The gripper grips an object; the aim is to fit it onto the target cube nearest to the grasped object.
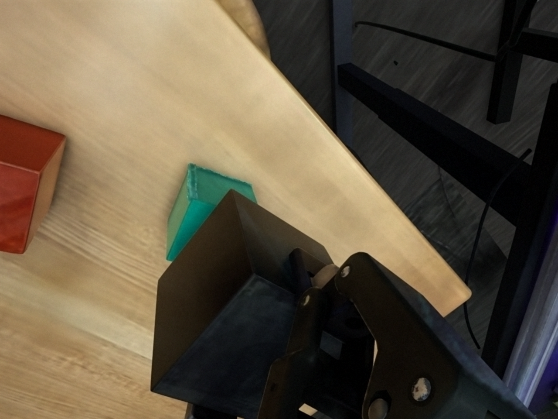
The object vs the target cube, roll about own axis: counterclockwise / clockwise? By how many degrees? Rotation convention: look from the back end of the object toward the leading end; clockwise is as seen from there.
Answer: clockwise, 14°

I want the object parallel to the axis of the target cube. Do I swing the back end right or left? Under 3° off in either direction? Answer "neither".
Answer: neither

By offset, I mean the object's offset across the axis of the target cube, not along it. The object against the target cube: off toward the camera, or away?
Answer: away

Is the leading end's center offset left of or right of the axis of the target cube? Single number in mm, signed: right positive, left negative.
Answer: 14.0

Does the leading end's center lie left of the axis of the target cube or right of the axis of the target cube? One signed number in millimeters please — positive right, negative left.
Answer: 14.0
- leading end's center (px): (243, 262)
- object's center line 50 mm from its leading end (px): (259, 330)
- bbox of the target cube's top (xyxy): [162, 197, 264, 277]
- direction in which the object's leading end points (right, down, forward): [-0.22, -0.48, 0.85]
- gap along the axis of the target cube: 20.7 mm
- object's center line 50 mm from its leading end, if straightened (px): (260, 332)
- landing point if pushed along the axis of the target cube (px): (238, 240)
